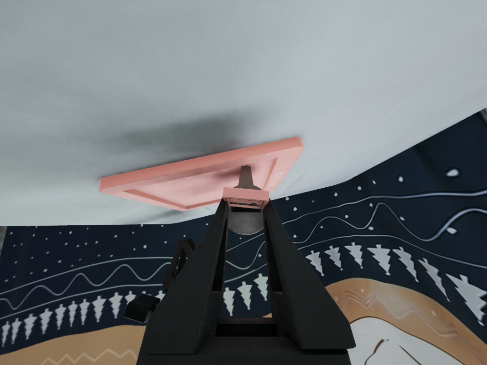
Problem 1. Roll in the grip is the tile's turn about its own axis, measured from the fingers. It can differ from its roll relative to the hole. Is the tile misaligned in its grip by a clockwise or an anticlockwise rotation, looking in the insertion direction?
Clockwise
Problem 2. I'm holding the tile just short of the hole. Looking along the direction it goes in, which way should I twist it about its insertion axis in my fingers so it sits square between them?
Counterclockwise
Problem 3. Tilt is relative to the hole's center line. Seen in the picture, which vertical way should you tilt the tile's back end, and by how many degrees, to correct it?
Down, 4°
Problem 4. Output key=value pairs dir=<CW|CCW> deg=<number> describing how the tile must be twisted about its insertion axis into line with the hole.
dir=CCW deg=5
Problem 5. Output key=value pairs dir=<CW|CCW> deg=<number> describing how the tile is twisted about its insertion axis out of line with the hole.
dir=CW deg=5
